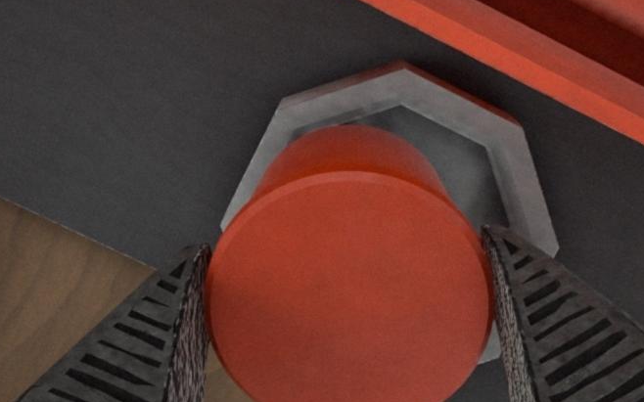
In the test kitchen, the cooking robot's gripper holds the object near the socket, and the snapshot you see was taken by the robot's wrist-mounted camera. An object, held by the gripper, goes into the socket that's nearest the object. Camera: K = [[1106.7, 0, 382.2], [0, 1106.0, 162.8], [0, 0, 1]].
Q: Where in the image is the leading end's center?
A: (350, 216)
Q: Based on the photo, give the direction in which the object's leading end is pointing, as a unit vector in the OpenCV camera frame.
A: [-0.02, -0.34, 0.94]
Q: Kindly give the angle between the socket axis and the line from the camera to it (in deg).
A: 15°
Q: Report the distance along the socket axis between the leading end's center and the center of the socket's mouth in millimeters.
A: 5.7 mm
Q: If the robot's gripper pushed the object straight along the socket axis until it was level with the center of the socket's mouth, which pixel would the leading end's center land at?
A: (350, 208)
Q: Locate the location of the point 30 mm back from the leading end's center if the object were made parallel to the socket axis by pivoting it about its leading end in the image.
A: (351, 267)
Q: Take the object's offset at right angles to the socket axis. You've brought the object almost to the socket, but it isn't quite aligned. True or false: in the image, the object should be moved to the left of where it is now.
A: False
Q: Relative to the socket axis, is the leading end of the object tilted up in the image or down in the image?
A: up
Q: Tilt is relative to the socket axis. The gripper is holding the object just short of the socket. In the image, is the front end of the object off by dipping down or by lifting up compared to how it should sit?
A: up
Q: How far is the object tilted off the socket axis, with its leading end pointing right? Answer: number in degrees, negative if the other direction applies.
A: 1
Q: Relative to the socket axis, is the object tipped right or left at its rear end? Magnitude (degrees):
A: left, 1°
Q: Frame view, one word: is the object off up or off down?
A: up
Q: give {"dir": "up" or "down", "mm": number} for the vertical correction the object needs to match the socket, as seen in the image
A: {"dir": "down", "mm": 5.1}
